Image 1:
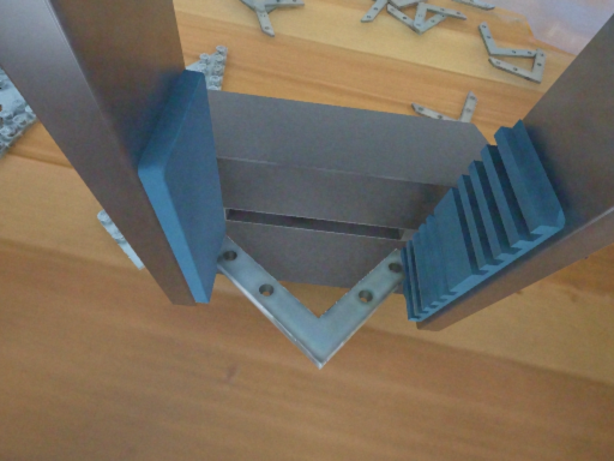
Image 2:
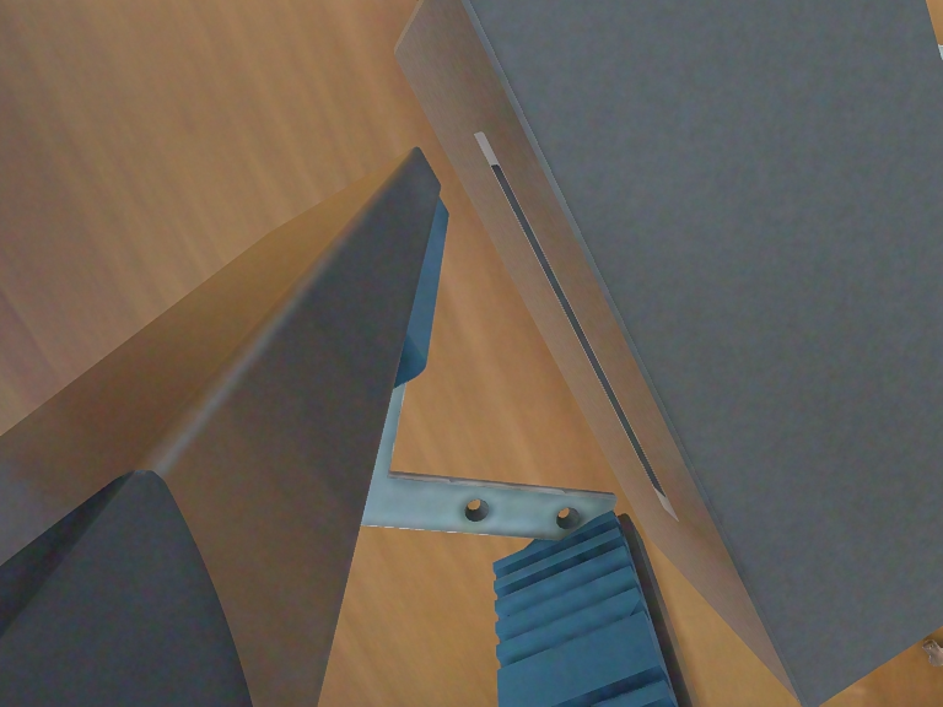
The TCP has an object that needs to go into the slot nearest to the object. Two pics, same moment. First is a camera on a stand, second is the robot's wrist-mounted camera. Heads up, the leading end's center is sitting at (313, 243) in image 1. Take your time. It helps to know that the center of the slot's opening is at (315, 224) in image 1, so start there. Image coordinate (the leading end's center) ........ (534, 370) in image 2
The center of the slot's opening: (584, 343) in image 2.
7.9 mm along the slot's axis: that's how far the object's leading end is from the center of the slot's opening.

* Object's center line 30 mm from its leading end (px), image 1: (319, 343)
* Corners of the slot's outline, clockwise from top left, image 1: (225, 208), (405, 229), (400, 240), (226, 219)
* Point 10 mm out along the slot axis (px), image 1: (313, 248)
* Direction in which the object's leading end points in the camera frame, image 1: [-0.03, -0.68, 0.73]
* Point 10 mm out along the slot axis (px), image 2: (522, 380)
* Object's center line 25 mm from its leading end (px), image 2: (383, 476)
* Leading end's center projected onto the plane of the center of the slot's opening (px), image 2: (583, 341)
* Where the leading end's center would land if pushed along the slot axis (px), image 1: (314, 224)
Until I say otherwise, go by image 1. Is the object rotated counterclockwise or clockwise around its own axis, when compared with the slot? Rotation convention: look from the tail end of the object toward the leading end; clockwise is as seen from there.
Clockwise
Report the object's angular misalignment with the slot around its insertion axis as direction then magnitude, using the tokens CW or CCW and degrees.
CW 2
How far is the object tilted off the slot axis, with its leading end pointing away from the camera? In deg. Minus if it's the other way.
-1
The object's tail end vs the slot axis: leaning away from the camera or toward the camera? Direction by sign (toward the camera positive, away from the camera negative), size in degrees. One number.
-1
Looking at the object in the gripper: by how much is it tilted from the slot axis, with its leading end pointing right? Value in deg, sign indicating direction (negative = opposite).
-5
